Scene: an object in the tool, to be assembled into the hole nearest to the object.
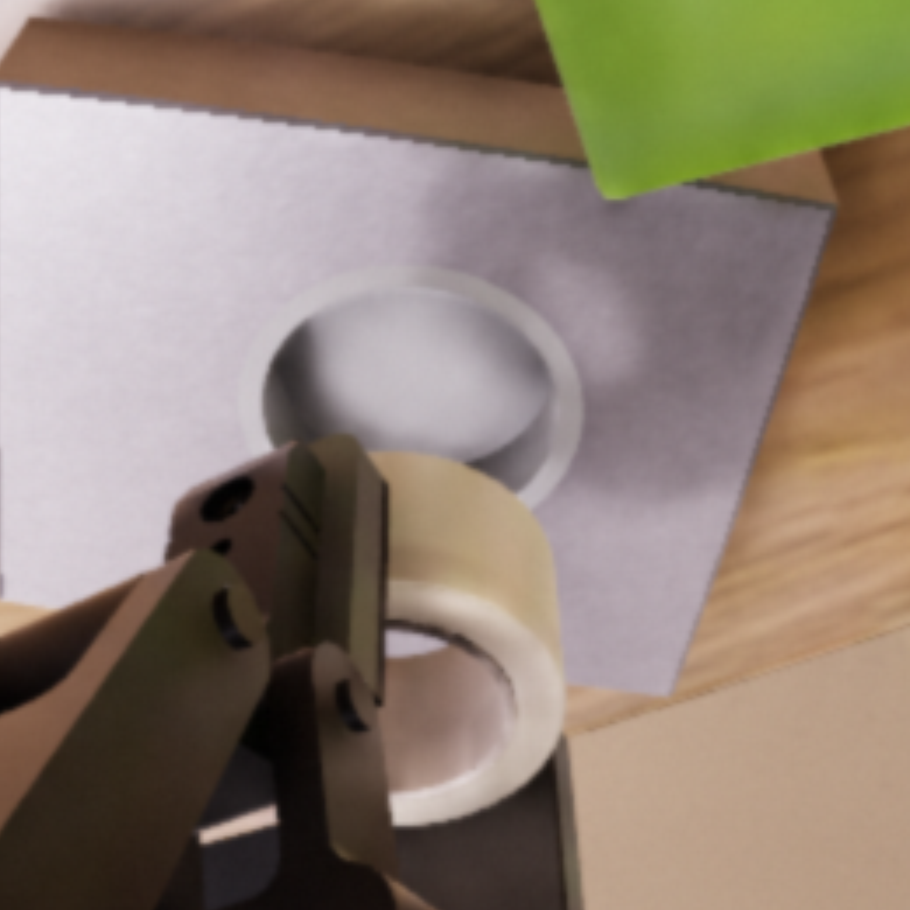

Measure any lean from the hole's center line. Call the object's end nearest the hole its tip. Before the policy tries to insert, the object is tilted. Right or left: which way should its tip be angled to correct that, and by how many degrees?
Right, 3 degrees

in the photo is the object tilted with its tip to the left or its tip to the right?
left
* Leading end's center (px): (391, 578)
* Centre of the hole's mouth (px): (409, 413)
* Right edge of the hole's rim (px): (557, 427)
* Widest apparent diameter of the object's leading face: 325 px
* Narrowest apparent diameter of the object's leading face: 242 px
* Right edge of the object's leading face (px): (553, 588)
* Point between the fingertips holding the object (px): (388, 648)
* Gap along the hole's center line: 33.4 mm
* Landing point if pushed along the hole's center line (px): (406, 416)
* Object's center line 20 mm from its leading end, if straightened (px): (379, 697)
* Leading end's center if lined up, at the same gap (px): (394, 575)
